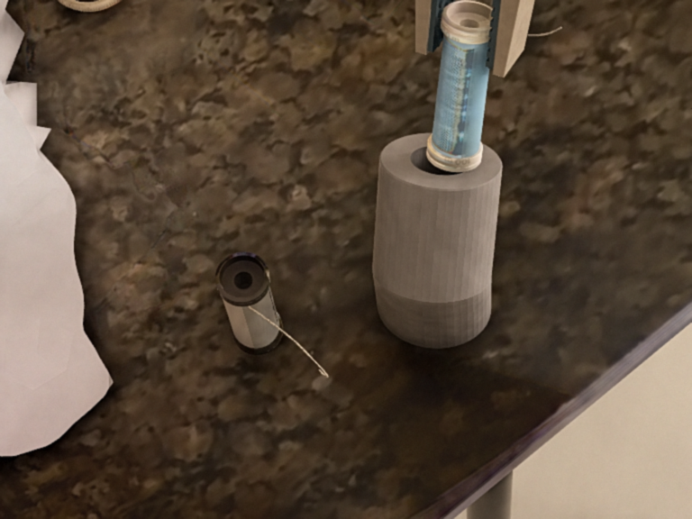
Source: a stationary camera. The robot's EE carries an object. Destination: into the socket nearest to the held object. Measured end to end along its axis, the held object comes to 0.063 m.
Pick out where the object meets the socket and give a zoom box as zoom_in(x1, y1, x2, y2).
zoom_in(330, 0, 630, 300)
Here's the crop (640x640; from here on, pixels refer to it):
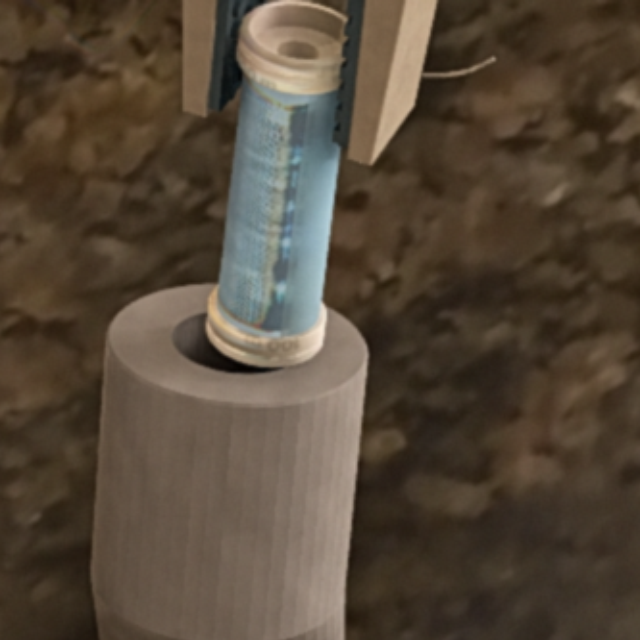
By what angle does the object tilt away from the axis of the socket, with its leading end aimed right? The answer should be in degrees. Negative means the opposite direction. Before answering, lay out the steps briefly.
Leading end at (263, 335)
50 mm back along its center line: (293, 87)
If it were straight, that would be at (286, 68)
The difference has a component of 8.5 px right
At about 6.04 px/mm, that's 8.5 / 6.04 = 1.4 mm
Its rear end leans asin(1.4 / 50) = 2° that way, so its leading end points left
So: -2
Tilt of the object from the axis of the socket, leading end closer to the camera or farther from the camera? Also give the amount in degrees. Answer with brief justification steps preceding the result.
Leading end at (263, 335)
50 mm back along its center line: (293, 87)
If it were straight, that would be at (286, 68)
The difference has a component of 16.1 px closer to the camera
At about 2.46 px/mm, that's 16.1 / 2.46 = 6.5 mm
Its rear end leans asin(6.5 / 50) = 7° that way, so its leading end points farther from the camera
So: Farther, 7°
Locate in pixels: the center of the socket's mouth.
(237, 341)
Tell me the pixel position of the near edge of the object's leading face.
(260, 369)
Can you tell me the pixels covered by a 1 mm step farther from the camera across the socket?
2.7
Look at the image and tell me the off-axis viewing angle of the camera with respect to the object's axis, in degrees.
55°
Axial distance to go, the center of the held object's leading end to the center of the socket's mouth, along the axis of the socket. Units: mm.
1.5 mm
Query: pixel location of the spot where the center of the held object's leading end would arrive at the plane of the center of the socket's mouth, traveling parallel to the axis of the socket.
(263, 342)
